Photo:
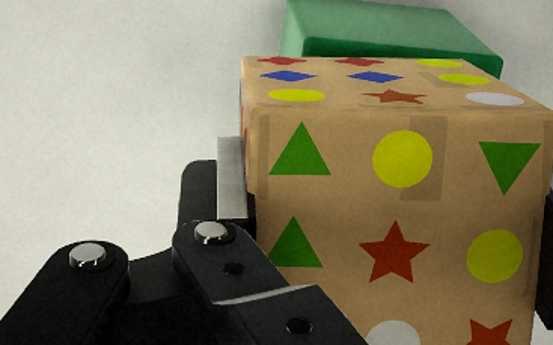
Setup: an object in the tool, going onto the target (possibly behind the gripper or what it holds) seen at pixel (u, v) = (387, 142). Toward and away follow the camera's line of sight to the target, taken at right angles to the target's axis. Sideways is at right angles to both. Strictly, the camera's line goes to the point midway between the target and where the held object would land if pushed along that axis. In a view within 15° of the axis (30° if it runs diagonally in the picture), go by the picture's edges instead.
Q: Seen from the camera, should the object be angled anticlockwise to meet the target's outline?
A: No
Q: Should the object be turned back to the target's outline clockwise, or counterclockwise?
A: clockwise
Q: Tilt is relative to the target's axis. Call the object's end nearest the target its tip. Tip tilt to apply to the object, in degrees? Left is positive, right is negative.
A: -3.4°
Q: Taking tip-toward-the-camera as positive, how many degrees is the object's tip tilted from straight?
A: -7.4 degrees
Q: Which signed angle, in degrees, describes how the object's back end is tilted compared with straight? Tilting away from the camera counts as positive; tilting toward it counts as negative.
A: -7.4°
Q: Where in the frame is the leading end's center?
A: [345, 163]
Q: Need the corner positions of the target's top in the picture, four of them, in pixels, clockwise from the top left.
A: [305, 37], [507, 58], [461, 235], [277, 219]
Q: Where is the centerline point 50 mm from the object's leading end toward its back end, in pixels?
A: [391, 246]
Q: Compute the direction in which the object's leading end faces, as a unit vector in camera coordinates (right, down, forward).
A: [-0.02, -0.24, 0.97]
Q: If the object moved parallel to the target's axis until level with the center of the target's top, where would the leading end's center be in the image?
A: [341, 152]
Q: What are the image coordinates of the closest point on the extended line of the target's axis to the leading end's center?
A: [393, 153]
